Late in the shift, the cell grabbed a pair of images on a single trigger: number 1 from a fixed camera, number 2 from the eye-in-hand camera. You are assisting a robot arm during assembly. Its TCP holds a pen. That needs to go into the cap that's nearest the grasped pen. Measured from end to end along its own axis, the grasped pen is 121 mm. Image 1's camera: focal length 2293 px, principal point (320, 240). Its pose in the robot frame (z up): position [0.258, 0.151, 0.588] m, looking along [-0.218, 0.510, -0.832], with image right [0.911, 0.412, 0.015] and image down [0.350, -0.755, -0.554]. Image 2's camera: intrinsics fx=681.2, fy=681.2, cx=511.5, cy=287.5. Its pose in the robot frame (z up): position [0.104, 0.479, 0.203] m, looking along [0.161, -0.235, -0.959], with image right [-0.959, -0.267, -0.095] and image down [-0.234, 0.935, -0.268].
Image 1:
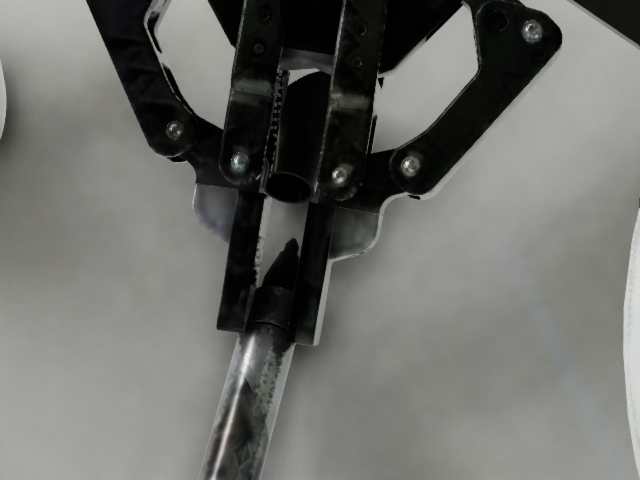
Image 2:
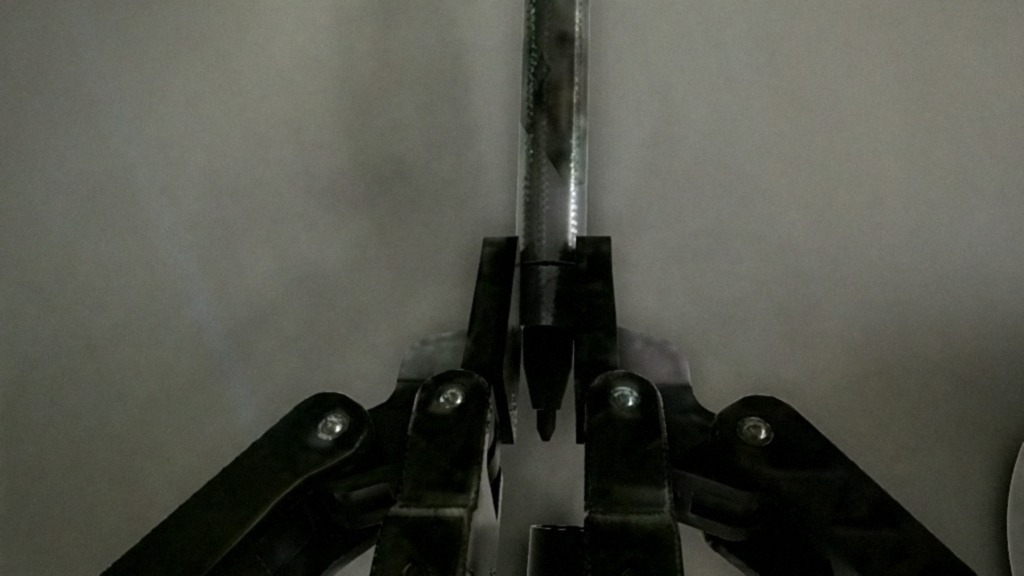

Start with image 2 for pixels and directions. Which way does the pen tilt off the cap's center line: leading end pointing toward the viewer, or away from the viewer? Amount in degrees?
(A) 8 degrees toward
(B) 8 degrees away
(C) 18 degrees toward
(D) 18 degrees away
B
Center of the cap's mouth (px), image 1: (287, 187)
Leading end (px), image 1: (294, 239)
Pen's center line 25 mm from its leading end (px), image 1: (275, 307)
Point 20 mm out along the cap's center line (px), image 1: (273, 246)
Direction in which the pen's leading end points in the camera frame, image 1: [0.19, -0.74, 0.64]
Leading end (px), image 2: (545, 442)
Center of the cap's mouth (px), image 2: (569, 527)
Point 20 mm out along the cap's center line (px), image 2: (571, 426)
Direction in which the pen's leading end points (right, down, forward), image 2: [-0.03, 0.99, -0.15]
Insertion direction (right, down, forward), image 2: [-0.04, 0.96, -0.28]
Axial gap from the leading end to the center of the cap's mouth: 17 mm
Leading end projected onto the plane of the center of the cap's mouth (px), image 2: (543, 526)
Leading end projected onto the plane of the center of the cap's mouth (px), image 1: (305, 190)
